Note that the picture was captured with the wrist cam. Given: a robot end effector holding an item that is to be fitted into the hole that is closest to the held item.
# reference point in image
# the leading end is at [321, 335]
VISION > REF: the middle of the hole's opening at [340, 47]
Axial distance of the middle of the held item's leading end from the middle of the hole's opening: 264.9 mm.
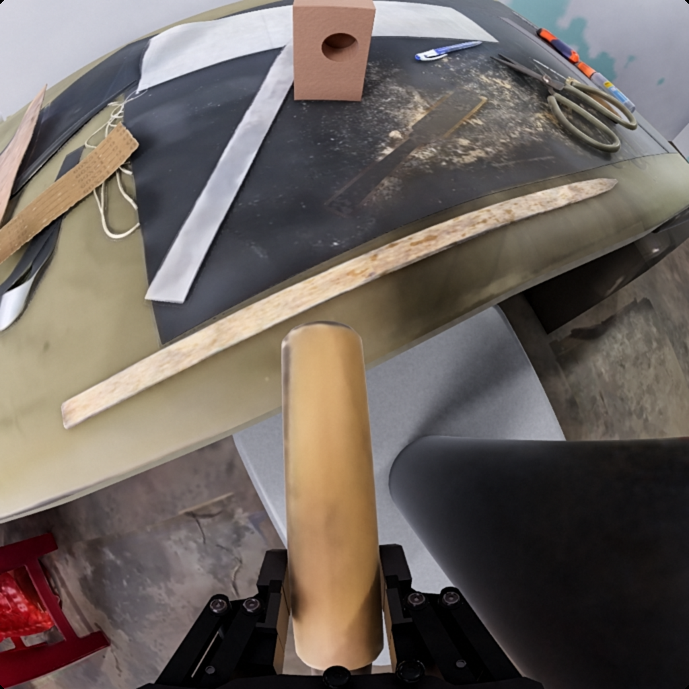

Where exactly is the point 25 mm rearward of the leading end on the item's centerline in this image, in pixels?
[323, 394]
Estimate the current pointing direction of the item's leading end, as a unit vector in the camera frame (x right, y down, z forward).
[-0.06, -0.90, 0.43]
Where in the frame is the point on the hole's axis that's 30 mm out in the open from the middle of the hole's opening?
[341, 61]
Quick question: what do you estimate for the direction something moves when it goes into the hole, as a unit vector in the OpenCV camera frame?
[-0.04, -0.97, 0.24]
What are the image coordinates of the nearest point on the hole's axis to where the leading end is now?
[360, 340]
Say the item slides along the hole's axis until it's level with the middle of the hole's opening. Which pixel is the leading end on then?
[321, 38]
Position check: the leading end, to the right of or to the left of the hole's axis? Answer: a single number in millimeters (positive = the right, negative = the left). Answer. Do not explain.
-16
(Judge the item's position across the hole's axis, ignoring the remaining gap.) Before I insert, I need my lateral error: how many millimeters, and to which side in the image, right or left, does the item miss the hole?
16 mm, left
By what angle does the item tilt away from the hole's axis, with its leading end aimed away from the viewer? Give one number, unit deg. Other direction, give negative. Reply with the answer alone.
+11
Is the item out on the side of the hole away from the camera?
No
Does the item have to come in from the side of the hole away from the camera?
No
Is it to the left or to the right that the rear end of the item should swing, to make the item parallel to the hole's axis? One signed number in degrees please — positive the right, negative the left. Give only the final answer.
-1
